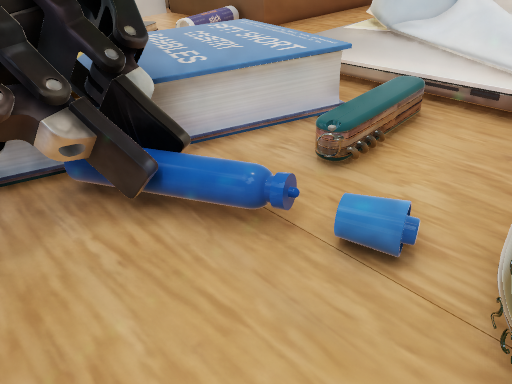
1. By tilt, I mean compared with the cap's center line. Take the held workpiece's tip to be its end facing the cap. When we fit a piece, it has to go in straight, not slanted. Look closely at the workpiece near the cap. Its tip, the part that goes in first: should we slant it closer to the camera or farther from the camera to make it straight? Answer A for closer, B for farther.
B
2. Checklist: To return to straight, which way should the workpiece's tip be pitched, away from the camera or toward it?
The tip should be pitched 2° away from the camera.
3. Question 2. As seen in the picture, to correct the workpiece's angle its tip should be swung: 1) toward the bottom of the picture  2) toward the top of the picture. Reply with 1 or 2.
1
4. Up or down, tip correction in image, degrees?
Down 3°
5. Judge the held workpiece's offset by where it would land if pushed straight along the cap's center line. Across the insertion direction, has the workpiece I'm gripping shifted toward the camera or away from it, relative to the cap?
It has shifted toward the camera.
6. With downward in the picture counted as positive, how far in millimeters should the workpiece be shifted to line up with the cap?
+4 mm
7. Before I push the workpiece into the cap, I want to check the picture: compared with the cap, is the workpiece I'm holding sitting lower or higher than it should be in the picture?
higher
